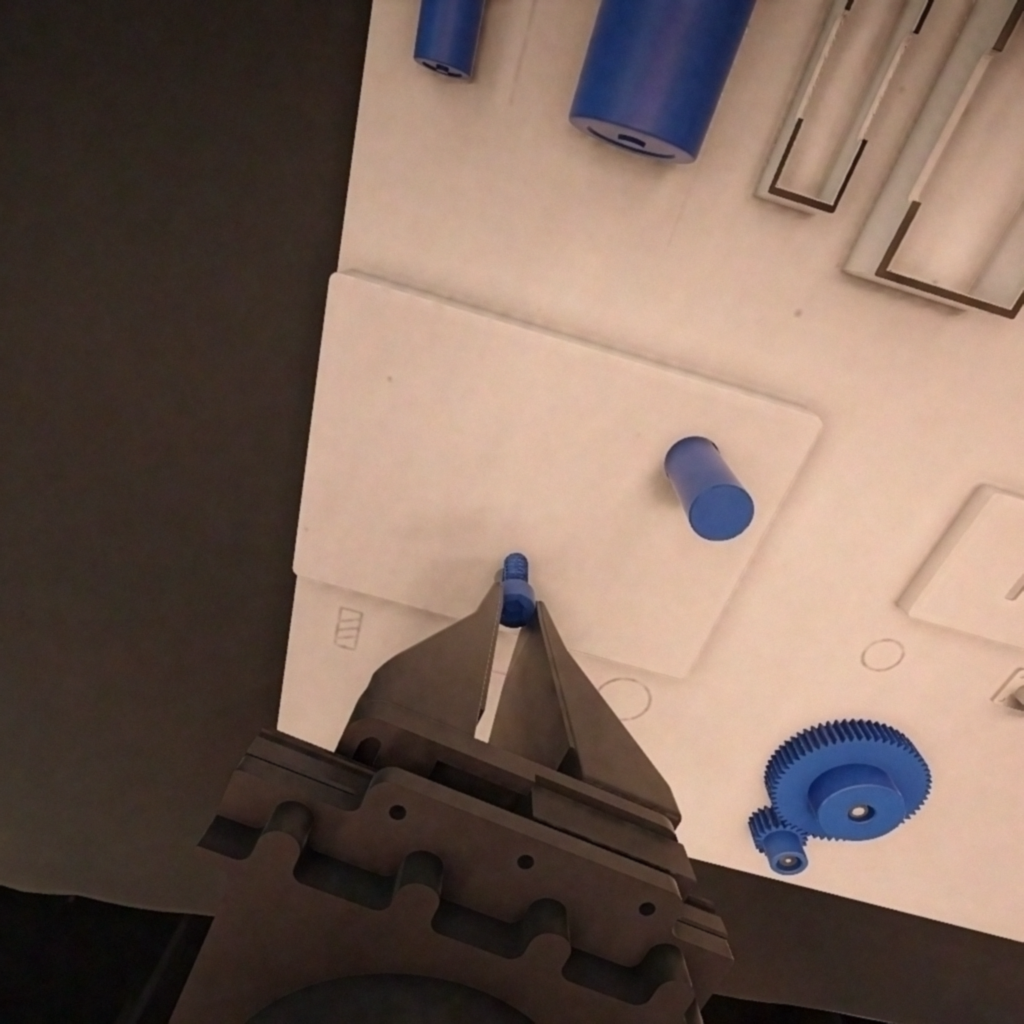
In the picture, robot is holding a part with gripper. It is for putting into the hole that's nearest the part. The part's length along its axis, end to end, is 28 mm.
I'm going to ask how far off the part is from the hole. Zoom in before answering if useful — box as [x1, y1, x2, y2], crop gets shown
[450, 510, 580, 640]
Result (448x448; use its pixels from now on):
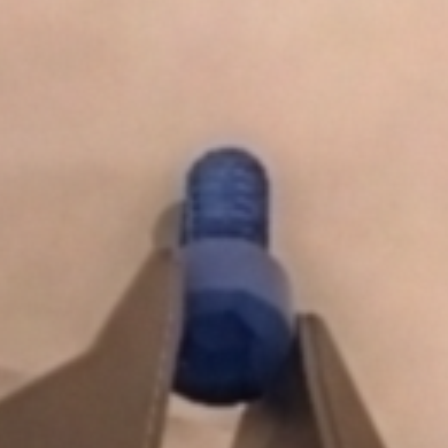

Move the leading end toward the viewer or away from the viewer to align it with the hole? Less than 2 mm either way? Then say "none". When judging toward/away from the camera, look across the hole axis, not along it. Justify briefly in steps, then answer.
Leading end at (228, 184), hole at (197, 238)
Gap along the axis ≈ 2.1 mm
Pushed straight in, it lands at (229, 173)
Its miss has a component of 69.0 px toward the viewer
Scale that way ≈ 8.47 px/mm
Offset = 69.0 / 8.47 = 8.1 mm
Answer: away

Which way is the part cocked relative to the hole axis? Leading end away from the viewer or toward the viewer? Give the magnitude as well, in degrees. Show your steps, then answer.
If it were straight, the part would be seen about 31° from end-on
It's seen about 30° from end-on
Its back end leans 31 - 30 = 1° toward the viewer, so its leading end points away from the viewer
Answer: away, 1 degree

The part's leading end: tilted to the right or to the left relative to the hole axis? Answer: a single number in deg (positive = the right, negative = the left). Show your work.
Leading end at (228, 184)
20 mm back along its center line: (223, 296)
If it were straight, that would be at (213, 298)
The difference has a component of 9.3 px to the right
At about 11.12 px/mm, that's 9.3 / 11.12 = 0.8 mm
Its back end leans asin(0.8 / 20) = 2° that way, so its leading end points to the left
Answer: -2
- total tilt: 3 degrees
